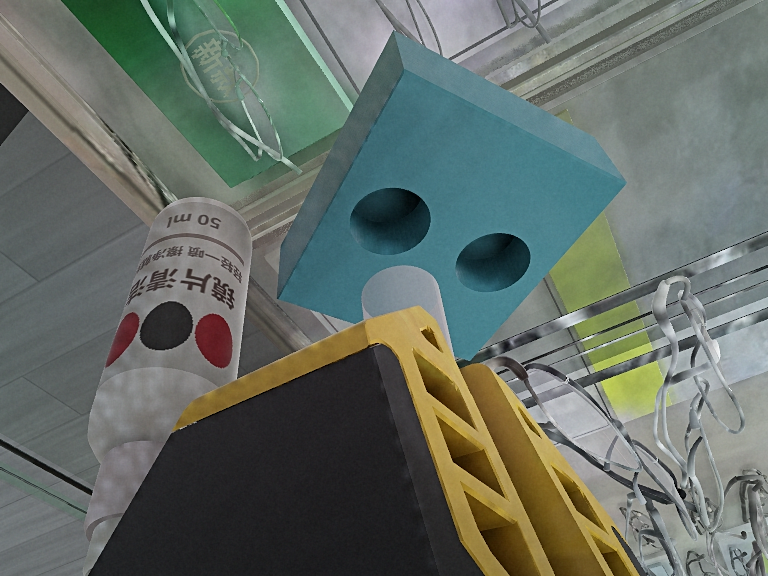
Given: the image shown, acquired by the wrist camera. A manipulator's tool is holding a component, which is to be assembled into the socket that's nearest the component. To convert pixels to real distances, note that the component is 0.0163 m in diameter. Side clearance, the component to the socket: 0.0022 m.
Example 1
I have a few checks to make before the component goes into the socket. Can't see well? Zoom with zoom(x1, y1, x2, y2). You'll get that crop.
zoom(270, 40, 580, 350)
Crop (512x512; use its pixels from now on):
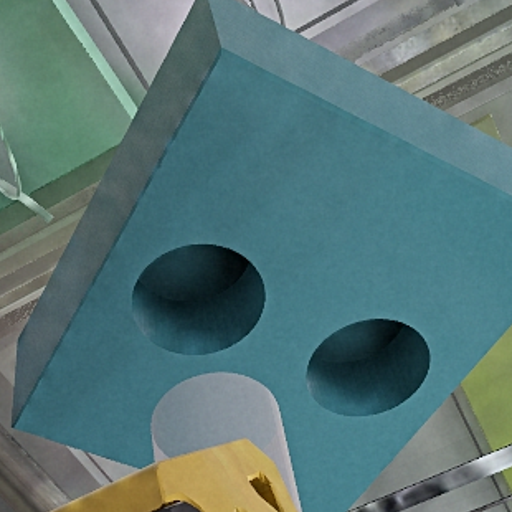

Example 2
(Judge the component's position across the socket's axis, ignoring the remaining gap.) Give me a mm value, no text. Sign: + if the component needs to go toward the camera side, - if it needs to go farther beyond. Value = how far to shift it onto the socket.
-4

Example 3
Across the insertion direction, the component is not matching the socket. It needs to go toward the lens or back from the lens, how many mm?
Back from the lens, 4 mm.

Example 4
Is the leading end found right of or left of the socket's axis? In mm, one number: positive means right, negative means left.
0
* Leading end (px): (215, 422)
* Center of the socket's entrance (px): (198, 302)
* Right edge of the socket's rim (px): (265, 291)
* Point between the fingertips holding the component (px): (265, 508)
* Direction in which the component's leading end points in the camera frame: [-0.09, -0.65, 0.75]
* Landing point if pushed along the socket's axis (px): (193, 278)
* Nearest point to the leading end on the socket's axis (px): (221, 447)
